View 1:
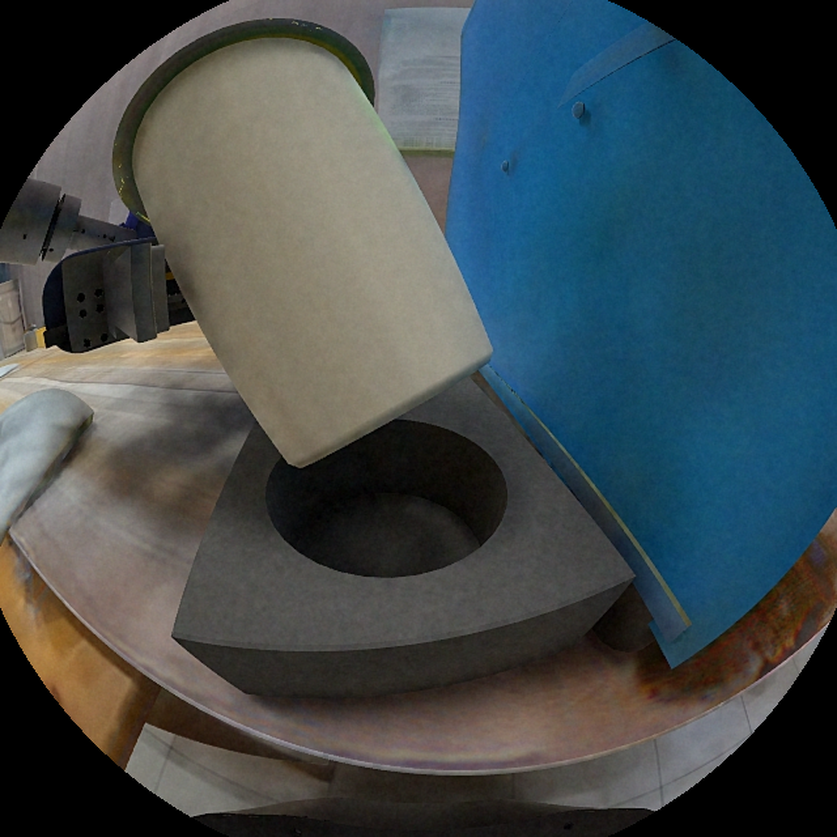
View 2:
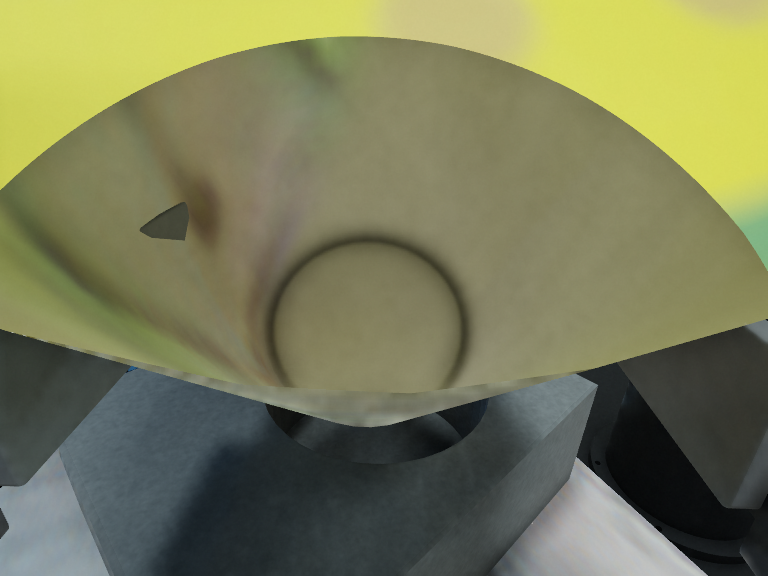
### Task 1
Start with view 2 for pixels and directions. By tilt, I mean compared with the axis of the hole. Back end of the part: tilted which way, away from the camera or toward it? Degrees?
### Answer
Toward the camera, 38°
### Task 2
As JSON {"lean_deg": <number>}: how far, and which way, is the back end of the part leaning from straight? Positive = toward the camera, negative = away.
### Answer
{"lean_deg": 38}
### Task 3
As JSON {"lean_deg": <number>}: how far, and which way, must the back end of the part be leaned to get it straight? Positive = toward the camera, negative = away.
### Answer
{"lean_deg": -38}
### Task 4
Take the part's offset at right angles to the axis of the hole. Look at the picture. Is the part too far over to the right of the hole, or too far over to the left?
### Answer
left
